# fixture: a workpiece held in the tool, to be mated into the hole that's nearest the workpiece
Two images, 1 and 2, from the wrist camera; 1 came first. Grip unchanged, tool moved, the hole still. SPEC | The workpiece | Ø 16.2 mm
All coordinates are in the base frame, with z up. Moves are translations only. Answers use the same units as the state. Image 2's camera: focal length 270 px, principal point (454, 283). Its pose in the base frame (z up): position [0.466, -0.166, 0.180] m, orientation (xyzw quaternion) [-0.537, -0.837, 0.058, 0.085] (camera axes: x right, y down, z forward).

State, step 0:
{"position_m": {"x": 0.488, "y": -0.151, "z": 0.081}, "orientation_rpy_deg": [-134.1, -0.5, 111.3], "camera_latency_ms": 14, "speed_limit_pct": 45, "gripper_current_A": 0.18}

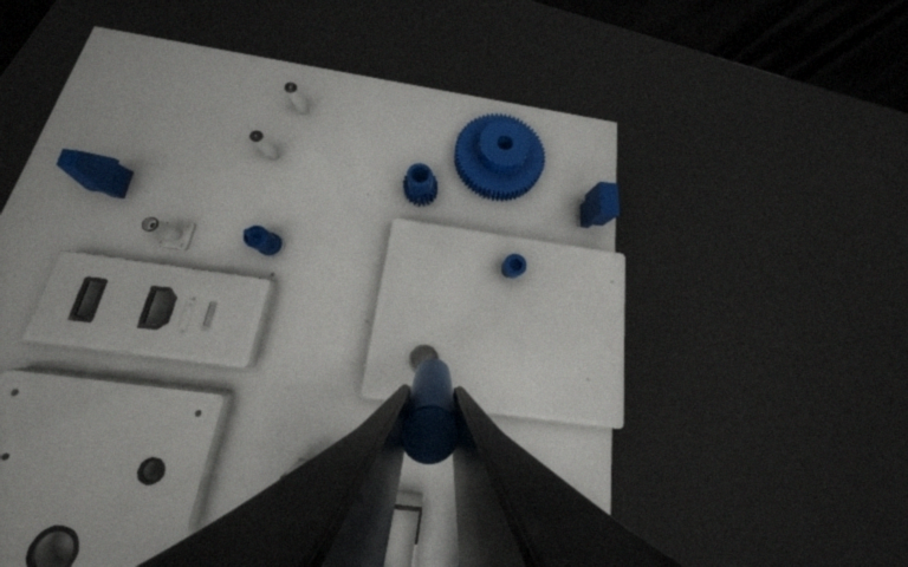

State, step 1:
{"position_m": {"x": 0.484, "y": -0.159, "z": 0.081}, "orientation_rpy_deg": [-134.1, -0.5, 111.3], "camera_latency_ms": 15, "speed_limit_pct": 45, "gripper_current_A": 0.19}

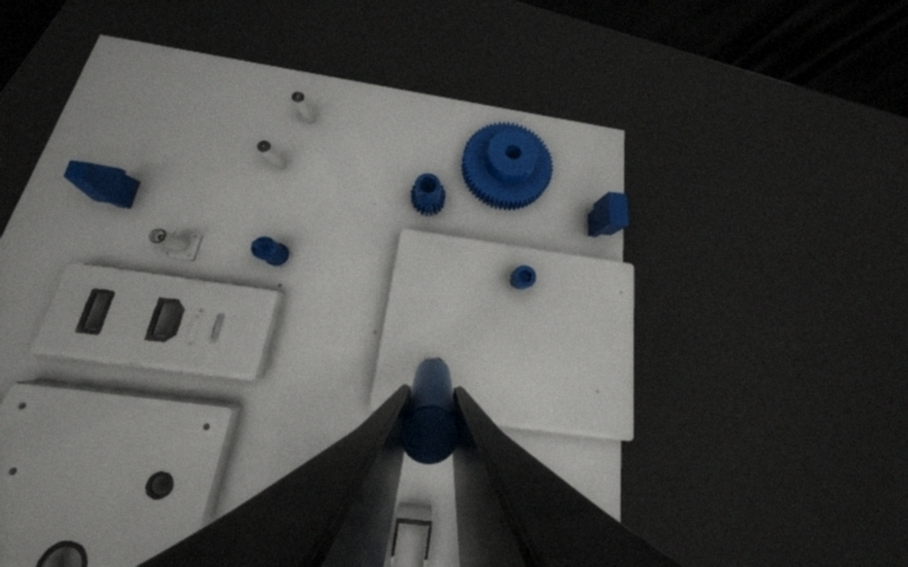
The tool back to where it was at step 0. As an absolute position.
{"x": 0.488, "y": -0.151, "z": 0.081}
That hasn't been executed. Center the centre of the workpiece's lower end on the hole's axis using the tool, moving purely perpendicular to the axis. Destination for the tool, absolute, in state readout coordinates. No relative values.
{"x": 0.486, "y": -0.158, "z": 0.081}
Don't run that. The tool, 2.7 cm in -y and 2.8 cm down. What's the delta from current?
{"x": 0.000, "y": -0.027, "z": -0.028}
